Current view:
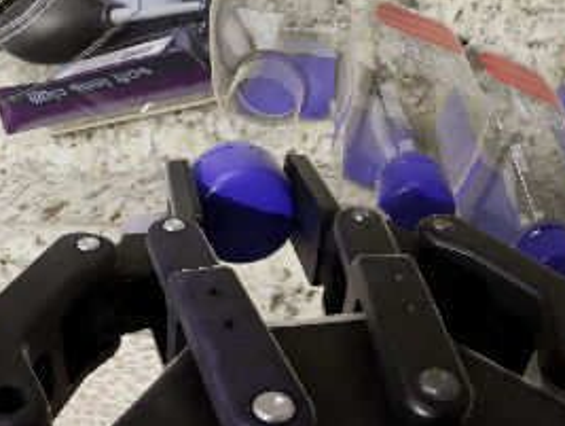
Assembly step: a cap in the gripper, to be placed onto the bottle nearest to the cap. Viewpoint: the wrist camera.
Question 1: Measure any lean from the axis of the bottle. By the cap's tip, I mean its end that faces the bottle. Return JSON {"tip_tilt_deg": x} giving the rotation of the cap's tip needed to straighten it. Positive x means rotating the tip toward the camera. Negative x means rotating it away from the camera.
{"tip_tilt_deg": 14.2}
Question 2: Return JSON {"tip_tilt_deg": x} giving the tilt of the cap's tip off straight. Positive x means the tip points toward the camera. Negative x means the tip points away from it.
{"tip_tilt_deg": -14.2}
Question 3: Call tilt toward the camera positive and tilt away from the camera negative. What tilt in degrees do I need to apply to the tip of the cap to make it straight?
+14.2°
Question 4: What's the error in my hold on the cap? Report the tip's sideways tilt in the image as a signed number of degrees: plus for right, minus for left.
-18.9°
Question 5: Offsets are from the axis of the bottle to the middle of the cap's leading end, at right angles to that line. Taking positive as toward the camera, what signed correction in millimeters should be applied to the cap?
+8.9 mm
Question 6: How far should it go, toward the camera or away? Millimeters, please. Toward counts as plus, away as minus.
+8.9 mm
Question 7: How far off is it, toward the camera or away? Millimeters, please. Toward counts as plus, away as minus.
-8.9 mm
